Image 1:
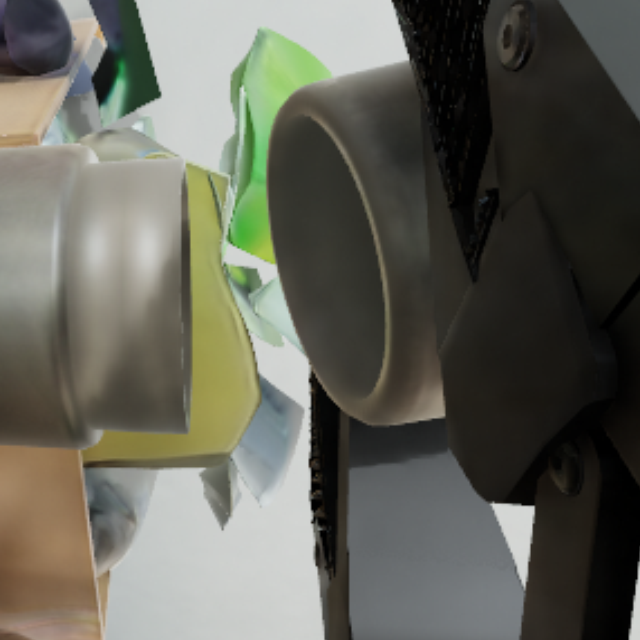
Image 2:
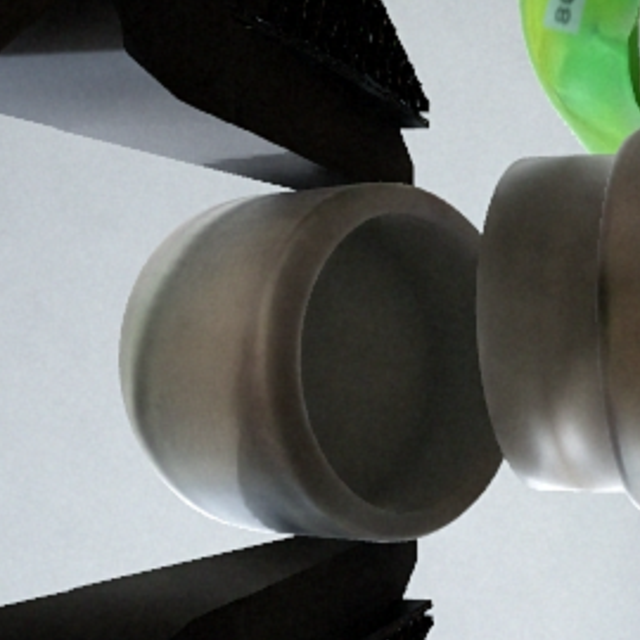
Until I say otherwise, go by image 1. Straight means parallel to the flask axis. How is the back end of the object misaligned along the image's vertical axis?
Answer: Tilted up
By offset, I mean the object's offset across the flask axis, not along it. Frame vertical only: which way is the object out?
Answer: Toward the top
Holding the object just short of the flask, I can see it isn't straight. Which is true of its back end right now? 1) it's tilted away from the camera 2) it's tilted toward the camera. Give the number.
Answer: 1
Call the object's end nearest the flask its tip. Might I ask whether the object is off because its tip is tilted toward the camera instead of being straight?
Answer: Yes
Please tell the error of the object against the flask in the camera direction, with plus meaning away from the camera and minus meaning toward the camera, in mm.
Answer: -1.9 mm
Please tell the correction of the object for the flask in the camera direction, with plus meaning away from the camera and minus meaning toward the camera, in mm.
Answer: +1.9 mm
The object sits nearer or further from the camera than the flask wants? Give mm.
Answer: Nearer, 1.9 mm.
